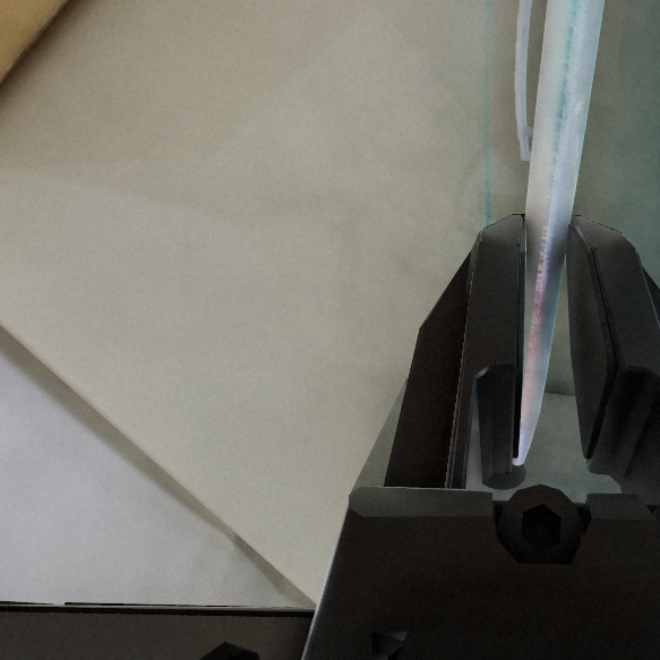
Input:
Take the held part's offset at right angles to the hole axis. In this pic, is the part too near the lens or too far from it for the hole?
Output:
Too near
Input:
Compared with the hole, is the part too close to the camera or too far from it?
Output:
Too close
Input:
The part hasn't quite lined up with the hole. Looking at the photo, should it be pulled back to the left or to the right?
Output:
It should be pulled back to the left.
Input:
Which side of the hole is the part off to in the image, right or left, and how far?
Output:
Right, 4.3 mm
